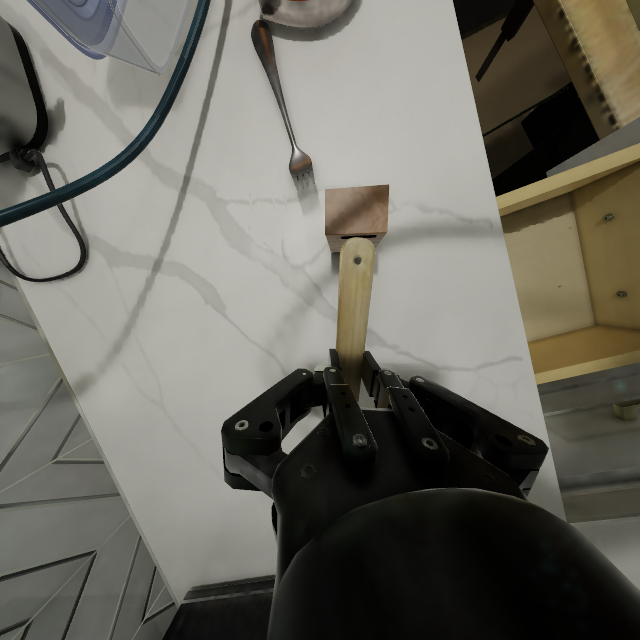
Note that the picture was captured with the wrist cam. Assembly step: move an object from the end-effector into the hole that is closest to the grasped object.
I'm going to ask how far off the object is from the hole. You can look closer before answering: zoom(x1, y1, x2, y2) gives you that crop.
zoom(280, 200, 460, 380)
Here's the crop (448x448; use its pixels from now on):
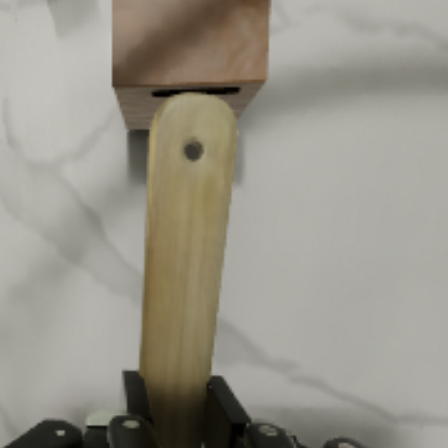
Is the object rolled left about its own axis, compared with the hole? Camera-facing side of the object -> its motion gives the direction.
No
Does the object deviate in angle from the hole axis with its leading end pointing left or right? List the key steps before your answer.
Leading end at (196, 94)
50 mm back along its center line: (182, 251)
If it were straight, that would be at (193, 251)
The difference has a component of 10.8 px left
At about 3.03 px/mm, that's 10.8 / 3.03 = 3.6 mm
Its back end leans asin(3.6 / 50) = 4° that way, so its leading end points right
Answer: Right
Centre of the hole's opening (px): (195, 92)
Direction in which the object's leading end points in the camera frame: [0.06, -0.99, -0.16]
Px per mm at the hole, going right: 3.0
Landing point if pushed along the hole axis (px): (197, 81)
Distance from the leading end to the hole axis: 12.0 mm
